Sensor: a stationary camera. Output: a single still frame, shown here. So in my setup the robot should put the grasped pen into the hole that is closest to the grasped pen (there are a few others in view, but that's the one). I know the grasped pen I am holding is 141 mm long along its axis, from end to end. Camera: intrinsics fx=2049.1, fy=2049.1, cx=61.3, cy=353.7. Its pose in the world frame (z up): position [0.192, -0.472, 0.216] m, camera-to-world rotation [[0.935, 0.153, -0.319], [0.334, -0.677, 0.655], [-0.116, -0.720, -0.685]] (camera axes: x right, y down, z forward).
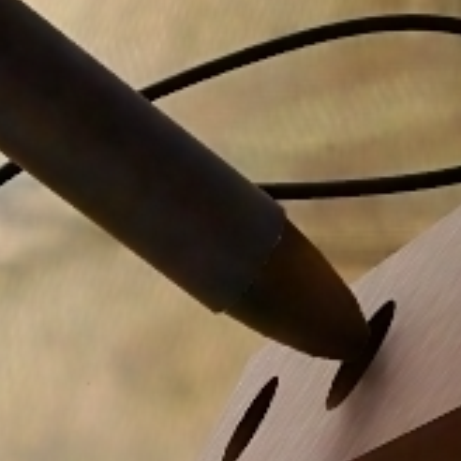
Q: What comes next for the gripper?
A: Swing the grasped pen's back end 6.1° down in the image and 12.9° farther from the camera, pivoting on its leading end. Move the grasped pen 1 mm down in the image and 3 mm farther from the camera. Then push it straight in.
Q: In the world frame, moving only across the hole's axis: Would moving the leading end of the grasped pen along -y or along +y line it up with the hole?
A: +y
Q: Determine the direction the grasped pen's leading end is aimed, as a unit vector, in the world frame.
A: [0.70, 0.08, -0.71]
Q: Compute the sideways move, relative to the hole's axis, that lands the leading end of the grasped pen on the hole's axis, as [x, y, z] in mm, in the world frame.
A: [-1.5, 2.1, -2.4]
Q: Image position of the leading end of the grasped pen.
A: (360, 347)
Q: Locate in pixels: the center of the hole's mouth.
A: (360, 355)
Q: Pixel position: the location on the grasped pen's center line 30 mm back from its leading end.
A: (77, 128)
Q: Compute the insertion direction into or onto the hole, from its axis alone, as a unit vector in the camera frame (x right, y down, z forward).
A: [0.86, 0.51, 0.09]
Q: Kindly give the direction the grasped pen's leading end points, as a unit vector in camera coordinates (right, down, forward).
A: [0.77, 0.56, 0.31]
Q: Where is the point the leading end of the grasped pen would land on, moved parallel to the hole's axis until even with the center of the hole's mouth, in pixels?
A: (371, 354)
